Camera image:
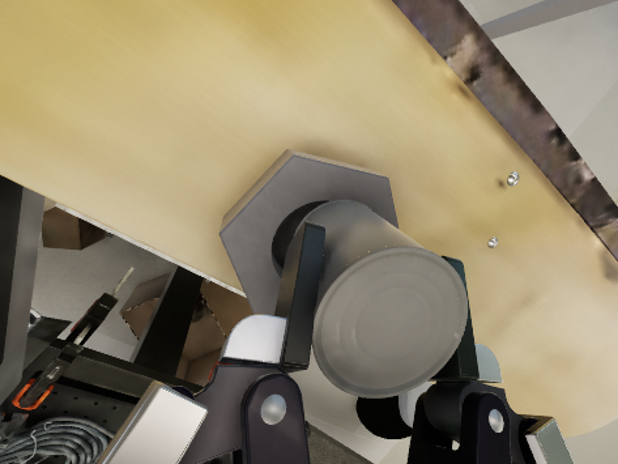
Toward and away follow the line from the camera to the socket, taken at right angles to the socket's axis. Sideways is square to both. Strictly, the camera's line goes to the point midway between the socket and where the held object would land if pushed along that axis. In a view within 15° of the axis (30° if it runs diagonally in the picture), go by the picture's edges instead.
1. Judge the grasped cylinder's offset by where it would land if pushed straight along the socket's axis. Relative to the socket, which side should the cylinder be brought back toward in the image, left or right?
Left

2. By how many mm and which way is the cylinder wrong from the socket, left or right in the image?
7 mm right

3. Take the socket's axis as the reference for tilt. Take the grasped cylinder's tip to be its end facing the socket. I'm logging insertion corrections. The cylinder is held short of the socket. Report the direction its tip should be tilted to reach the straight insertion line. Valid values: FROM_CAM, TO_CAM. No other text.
TO_CAM

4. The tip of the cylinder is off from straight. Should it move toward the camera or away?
toward
